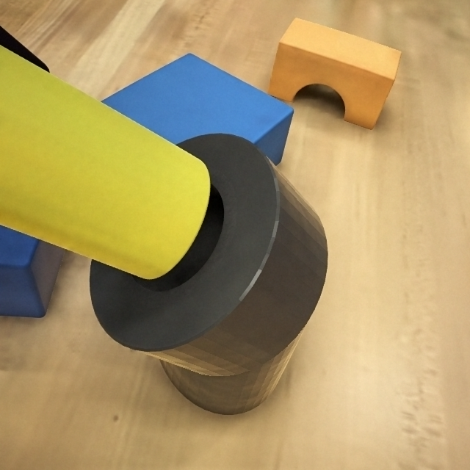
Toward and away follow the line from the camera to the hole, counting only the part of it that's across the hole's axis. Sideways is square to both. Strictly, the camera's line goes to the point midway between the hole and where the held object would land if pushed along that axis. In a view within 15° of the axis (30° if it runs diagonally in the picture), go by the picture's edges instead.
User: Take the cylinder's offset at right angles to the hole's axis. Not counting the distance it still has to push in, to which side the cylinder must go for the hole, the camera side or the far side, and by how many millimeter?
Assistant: To the far side, 7.1 mm.
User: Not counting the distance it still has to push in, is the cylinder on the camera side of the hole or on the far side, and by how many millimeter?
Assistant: On the camera side, 7.1 mm.
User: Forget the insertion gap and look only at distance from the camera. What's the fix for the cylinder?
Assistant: Move it away from the camera.
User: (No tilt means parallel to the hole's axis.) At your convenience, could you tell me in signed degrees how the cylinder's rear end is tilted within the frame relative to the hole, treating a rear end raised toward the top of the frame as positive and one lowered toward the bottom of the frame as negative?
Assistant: -8°
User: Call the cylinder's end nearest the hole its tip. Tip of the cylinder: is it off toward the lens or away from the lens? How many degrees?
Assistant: Toward the lens, 12°
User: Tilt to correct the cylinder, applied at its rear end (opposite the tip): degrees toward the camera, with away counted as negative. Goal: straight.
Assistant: 12°
